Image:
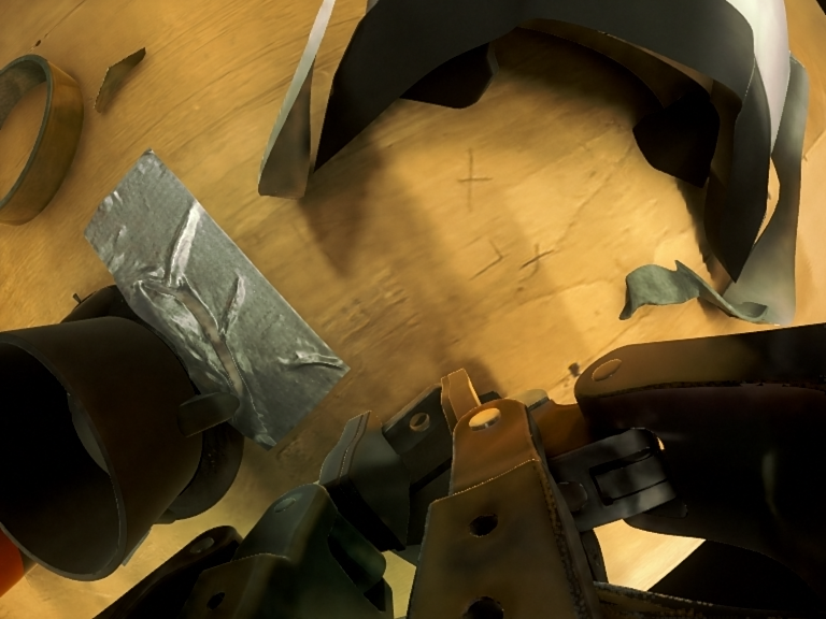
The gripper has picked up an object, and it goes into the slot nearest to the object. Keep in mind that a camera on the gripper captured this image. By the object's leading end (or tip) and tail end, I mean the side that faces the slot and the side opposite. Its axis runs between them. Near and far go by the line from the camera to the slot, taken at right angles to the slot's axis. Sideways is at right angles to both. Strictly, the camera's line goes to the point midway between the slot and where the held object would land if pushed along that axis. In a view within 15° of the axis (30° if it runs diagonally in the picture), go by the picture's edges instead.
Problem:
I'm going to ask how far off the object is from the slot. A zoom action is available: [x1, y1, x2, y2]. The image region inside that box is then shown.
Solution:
[340, 360, 510, 530]
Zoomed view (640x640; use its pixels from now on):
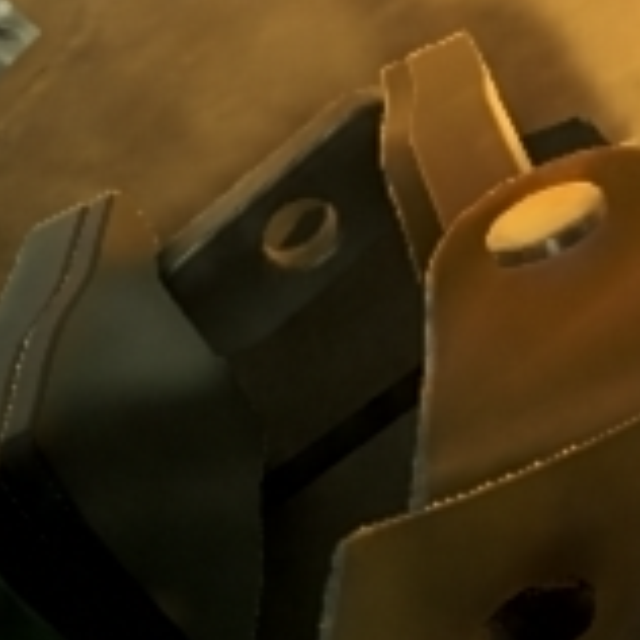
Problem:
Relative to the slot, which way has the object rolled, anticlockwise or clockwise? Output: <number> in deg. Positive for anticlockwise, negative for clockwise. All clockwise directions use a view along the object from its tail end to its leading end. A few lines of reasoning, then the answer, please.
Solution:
Across its leading end, its midline runs from [223, 360] to [450, 169]
Matched to the slot, that would run from [220, 354] to [454, 174]
So it's rolled about 5° anticlockwise
Final answer: 5
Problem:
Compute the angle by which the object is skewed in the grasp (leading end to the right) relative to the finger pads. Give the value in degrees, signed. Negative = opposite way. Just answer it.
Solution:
10
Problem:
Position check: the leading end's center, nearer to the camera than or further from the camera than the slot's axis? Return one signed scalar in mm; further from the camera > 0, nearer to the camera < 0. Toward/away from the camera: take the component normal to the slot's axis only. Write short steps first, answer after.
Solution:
Leading end at [336, 266], slot at [396, 400]
Gap along the axis ≈ 9.8 mm
Pushed straight in, it lands at [410, 340]
Its miss has a component of 32.7 px further from the camera
Scale that way ≈ 8.64 px/mm
Offset = 32.7 / 8.64 = 3.8 mm
Final answer: 3.8
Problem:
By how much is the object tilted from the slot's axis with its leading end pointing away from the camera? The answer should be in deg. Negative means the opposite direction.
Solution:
-1
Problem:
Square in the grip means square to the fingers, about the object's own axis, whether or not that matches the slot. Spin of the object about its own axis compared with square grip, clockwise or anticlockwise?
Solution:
anticlockwise
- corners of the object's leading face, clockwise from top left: [217, 350], [442, 160], [458, 177], [228, 371]
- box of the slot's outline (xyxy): [261, 287, 536, 509]
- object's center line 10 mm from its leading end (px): [253, 180]
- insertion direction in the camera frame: [0.58, 0.72, 0.37]
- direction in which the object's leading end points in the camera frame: [0.59, 0.73, 0.34]
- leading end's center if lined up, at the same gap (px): [319, 327]
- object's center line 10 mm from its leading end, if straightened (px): [254, 182]
